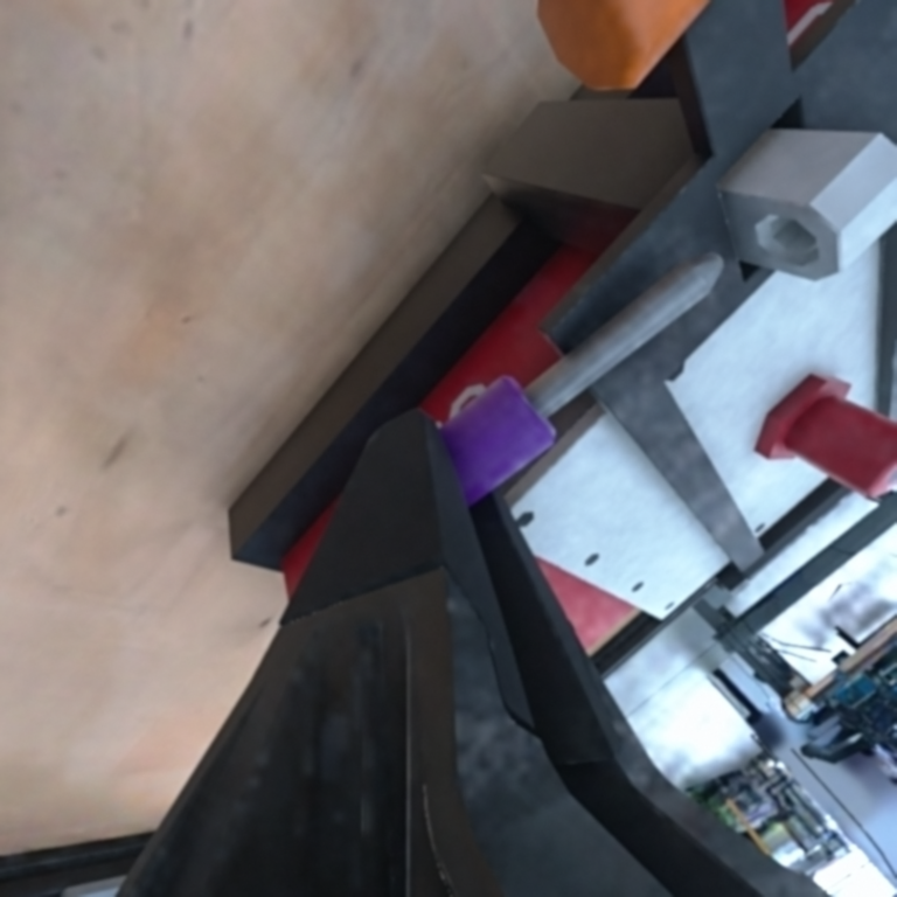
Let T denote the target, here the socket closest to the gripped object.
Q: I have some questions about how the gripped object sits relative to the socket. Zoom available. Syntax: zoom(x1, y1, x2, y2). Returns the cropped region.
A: zoom(450, 30, 880, 460)
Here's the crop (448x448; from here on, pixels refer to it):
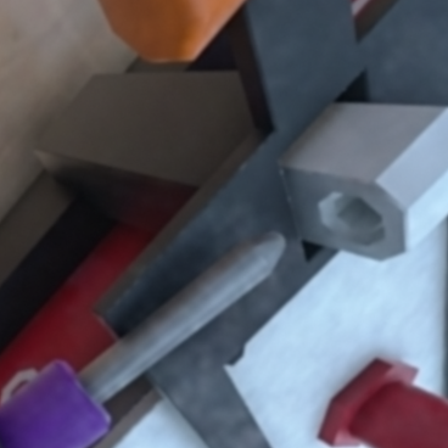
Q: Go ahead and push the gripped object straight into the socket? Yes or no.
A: No. Swing the gripped object's rear end 8° toward the bottom of the picture and 5° nearer to the camera, pivoting on its leading end. Shift the gripped object 5.4 mm toward the bottom of the picture and 6.6 mm further from the camera. Then push it straight in.
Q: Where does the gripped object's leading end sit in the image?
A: (279, 238)
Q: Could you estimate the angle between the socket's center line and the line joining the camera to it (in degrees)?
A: 61
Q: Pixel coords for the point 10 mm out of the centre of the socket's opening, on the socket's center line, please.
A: (298, 272)
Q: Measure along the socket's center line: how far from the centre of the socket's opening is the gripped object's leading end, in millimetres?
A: 10.9 mm
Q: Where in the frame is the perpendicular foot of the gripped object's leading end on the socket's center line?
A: (293, 277)
